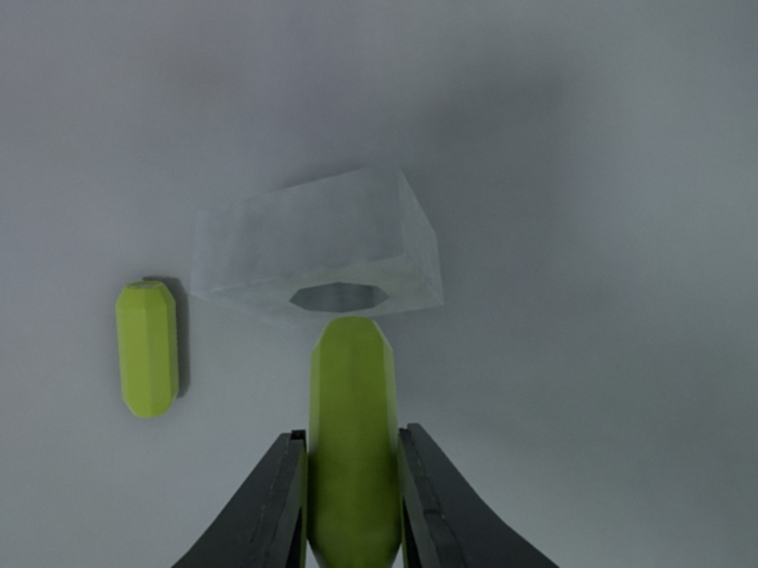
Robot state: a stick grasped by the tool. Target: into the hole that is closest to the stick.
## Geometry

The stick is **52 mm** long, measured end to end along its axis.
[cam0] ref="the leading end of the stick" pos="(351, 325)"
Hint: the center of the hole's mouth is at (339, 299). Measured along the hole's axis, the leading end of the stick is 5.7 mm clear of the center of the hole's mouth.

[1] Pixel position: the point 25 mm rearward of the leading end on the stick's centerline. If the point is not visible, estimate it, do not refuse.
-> (353, 427)
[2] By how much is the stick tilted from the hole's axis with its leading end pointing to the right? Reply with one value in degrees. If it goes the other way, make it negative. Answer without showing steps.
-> 1
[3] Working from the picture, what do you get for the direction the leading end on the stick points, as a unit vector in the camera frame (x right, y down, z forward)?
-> [-0.05, -0.87, 0.49]
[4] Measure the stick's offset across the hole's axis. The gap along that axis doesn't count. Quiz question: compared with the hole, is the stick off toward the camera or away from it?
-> Away from it
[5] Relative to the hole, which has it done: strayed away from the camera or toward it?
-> away
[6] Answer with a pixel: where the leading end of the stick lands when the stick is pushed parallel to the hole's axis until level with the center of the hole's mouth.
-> (350, 304)
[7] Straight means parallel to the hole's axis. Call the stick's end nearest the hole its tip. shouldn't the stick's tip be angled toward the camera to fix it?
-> yes
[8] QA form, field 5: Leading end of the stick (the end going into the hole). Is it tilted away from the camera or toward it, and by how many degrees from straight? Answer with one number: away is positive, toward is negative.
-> 10°
